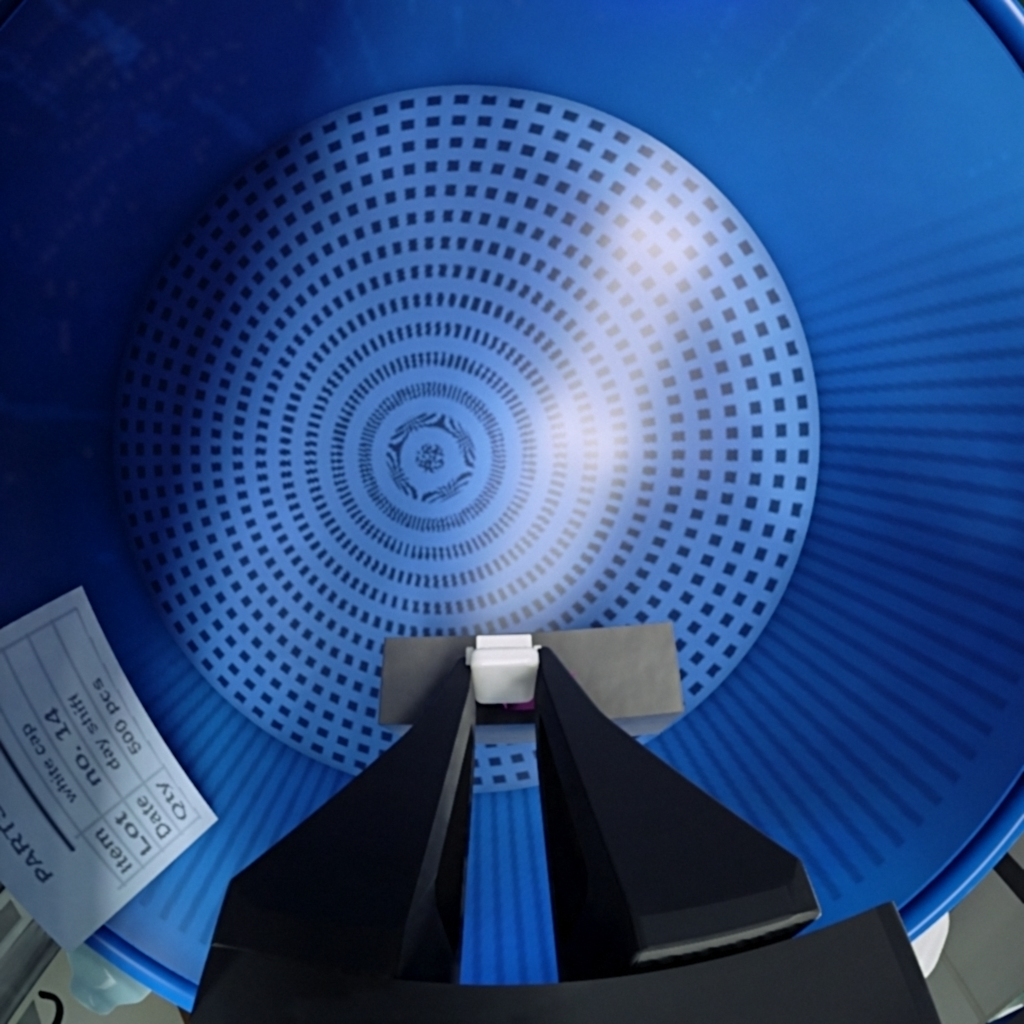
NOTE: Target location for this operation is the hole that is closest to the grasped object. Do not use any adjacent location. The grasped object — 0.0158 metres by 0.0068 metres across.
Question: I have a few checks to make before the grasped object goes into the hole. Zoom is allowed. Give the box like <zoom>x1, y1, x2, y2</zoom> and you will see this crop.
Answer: <zoom>400, 580, 610, 790</zoom>
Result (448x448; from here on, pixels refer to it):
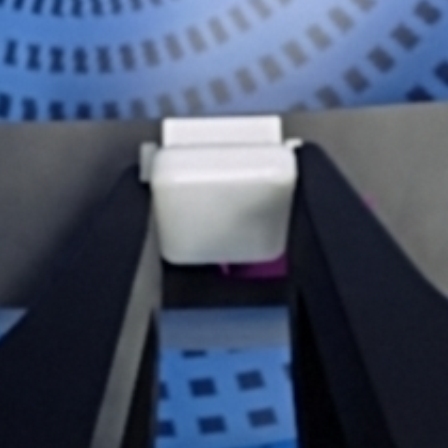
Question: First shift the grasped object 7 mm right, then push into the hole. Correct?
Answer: Not yet. Tilt the grasped object's rear end 7 degrees left and 8 degrees down in the image, pivoting on its leading end. Then make that move, and push it straight in.
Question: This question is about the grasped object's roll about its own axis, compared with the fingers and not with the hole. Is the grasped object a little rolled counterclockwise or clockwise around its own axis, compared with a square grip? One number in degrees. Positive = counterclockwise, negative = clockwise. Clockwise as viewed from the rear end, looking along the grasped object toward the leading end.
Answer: +1
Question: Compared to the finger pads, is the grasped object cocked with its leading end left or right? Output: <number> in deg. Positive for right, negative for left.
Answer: 0
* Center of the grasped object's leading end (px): (221, 237)
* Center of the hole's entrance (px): (286, 242)
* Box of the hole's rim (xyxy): [212, 206, 359, 277]
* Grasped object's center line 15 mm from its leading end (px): (222, 184)
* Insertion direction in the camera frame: [0.10, 0.55, 0.83]
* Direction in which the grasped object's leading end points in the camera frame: [-0.02, 0.66, 0.75]
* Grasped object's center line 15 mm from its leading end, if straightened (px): (203, 204)
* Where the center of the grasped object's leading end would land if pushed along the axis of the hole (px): (226, 246)
